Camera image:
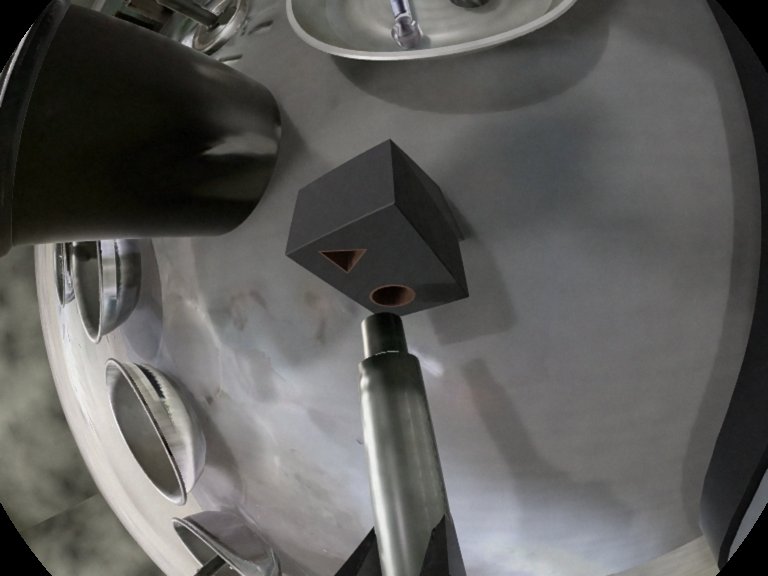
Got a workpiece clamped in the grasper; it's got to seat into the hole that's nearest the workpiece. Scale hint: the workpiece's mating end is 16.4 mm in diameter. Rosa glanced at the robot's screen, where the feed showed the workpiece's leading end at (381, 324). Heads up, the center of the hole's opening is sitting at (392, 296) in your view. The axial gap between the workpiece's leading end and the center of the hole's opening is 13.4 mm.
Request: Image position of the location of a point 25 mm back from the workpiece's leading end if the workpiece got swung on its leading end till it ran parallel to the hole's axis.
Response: (383, 386)
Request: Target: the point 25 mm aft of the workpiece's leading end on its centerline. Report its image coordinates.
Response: (390, 382)
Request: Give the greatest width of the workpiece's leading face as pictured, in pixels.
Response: 42
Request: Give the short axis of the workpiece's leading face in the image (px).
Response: 23
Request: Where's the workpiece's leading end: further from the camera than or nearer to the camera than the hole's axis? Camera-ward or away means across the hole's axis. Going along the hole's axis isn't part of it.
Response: Nearer
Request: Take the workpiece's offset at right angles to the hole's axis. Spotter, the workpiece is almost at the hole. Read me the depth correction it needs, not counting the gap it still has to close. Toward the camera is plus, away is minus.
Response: -1.5 mm
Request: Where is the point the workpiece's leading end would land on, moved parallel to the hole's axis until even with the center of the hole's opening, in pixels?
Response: (381, 295)
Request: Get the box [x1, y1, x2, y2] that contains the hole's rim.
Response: [371, 285, 413, 305]
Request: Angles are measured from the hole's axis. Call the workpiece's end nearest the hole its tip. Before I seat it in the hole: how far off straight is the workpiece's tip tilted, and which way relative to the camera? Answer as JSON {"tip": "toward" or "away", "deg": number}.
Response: {"tip": "away", "deg": 11}
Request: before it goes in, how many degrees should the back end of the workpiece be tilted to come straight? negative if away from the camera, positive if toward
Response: -11°
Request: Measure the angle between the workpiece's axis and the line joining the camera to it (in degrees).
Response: 56
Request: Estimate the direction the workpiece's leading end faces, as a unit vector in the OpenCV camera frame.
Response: [-0.13, -0.74, 0.66]
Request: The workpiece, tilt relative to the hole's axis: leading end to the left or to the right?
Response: Left
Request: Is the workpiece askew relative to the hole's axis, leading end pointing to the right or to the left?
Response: Left
